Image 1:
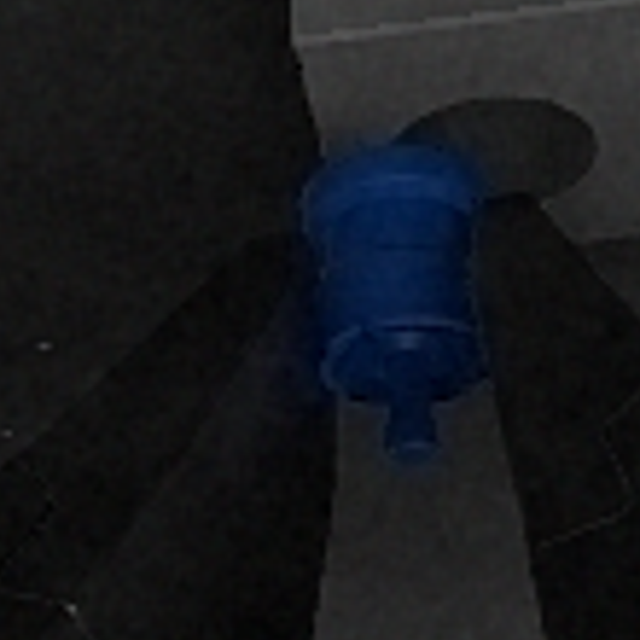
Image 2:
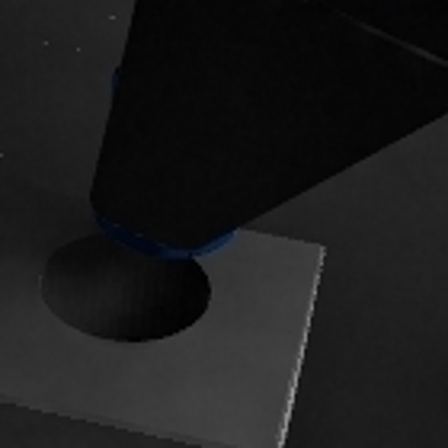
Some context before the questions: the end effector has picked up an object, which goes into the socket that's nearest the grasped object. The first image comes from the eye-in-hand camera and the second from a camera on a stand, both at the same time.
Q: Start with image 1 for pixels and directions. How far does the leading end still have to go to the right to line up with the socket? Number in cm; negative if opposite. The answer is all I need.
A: 0.75

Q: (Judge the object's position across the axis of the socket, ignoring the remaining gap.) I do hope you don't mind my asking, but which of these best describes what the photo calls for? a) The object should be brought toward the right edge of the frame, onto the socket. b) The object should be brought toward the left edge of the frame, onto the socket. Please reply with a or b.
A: a

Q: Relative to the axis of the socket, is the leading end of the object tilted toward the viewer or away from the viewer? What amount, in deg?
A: Away, 0.9°

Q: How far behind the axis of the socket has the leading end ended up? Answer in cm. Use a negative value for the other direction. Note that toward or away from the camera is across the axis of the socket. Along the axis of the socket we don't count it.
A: -0.17

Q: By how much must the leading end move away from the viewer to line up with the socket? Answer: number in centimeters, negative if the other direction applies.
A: 0.17

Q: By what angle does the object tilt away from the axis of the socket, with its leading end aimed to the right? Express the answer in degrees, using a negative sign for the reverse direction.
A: 0.4
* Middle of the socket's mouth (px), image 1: (491, 158)
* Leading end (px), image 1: (396, 194)
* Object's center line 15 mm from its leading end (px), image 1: (407, 366)
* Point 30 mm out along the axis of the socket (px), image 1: (528, 510)
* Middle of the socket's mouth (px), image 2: (125, 285)
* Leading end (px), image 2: (165, 215)
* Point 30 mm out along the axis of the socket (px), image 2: (152, 6)
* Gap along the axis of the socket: 0.36 cm
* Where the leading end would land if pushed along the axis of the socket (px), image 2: (162, 244)
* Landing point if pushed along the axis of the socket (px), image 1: (393, 155)

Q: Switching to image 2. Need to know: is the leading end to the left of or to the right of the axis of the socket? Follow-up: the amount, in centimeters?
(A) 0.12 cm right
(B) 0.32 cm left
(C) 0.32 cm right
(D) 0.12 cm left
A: C
